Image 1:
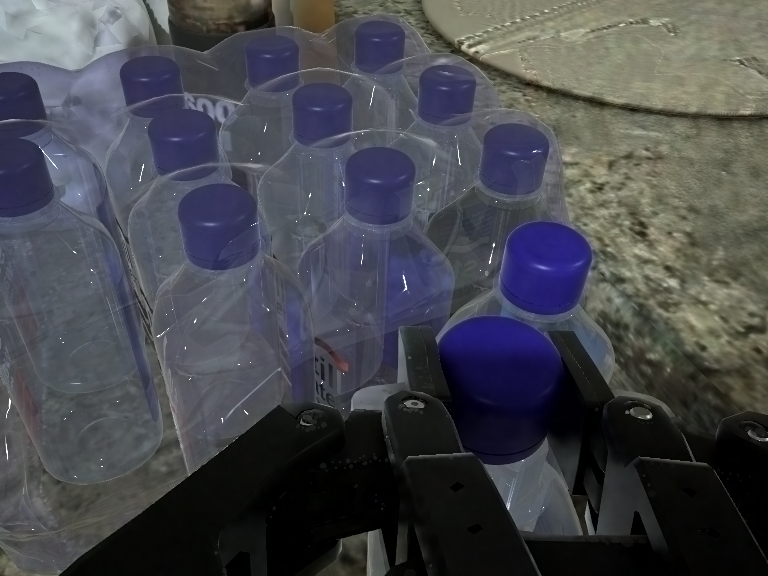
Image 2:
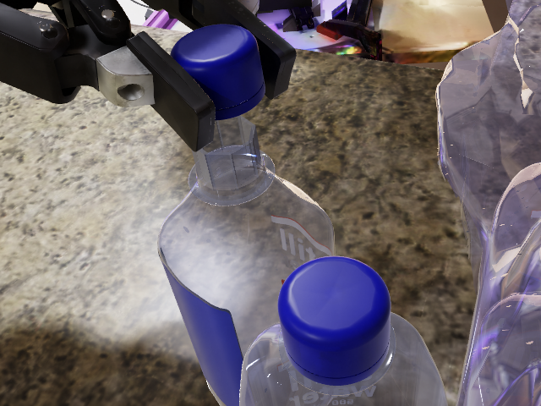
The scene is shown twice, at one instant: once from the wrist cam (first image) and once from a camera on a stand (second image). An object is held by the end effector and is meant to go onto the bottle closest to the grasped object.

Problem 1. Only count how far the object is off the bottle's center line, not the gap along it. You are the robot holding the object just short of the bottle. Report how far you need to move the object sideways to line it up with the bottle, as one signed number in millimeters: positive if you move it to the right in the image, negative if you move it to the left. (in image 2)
-3.2 mm
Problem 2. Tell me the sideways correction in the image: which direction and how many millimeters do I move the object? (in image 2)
Left, 3.2 mm
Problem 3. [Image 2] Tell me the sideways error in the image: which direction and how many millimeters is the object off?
Right, 3.2 mm
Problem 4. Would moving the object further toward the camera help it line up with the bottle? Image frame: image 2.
Yes
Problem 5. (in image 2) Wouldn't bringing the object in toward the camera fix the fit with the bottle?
Yes
